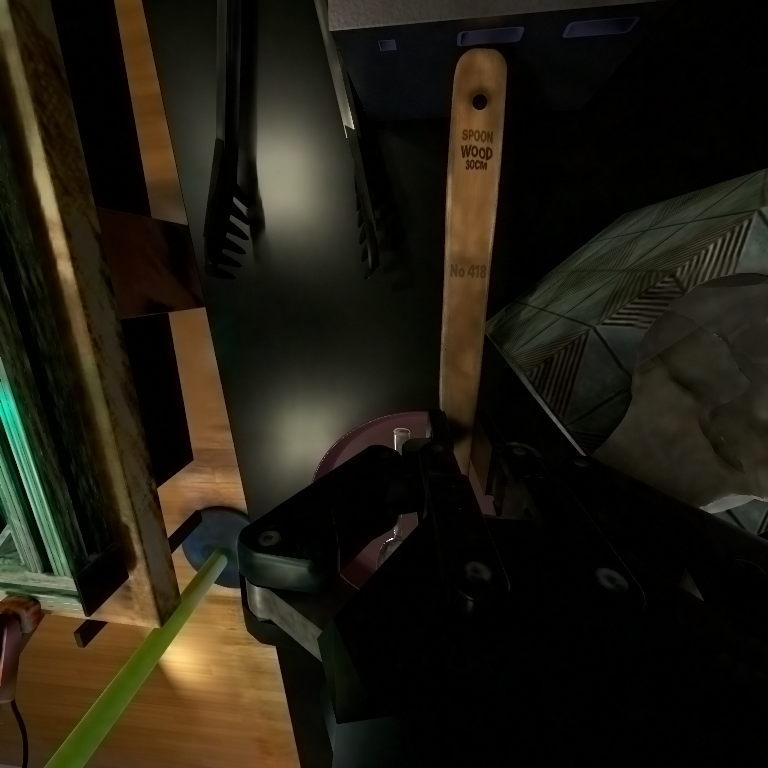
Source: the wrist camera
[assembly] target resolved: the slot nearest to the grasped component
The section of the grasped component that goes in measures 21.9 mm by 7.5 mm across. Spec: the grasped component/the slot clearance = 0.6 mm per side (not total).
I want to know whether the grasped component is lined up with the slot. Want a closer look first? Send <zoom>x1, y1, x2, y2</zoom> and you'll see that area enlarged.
<zoom>370, 0, 670, 300</zoom>
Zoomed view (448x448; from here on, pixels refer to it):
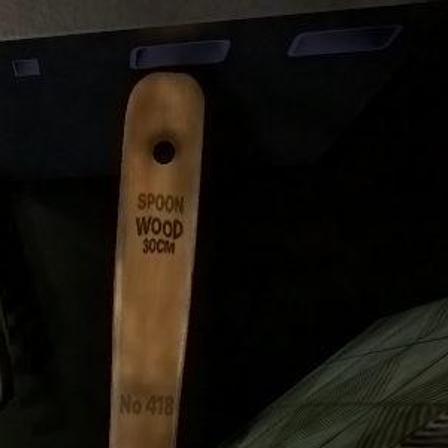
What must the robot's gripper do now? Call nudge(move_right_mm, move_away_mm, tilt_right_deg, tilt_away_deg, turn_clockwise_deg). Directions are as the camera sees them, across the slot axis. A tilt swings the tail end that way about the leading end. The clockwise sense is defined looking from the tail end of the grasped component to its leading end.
nudge(2.8, 0.1, 0, 12, -6)
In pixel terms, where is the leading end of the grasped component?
[166, 79]
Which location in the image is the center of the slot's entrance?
[178, 54]
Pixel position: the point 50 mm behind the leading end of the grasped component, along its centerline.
[154, 265]
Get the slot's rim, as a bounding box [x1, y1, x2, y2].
[135, 40, 225, 68]
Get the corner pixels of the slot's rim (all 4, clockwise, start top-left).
[137, 48], [225, 40], [218, 61], [135, 68]
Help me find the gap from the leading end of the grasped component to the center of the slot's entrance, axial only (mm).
5.4 mm
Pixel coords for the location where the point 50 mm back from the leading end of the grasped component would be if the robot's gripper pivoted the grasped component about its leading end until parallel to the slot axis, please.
[153, 278]
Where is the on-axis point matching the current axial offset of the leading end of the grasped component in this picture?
[176, 78]
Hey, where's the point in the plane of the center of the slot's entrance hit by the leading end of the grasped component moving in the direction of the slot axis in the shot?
[168, 56]
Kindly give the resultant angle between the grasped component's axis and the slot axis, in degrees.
12 deg
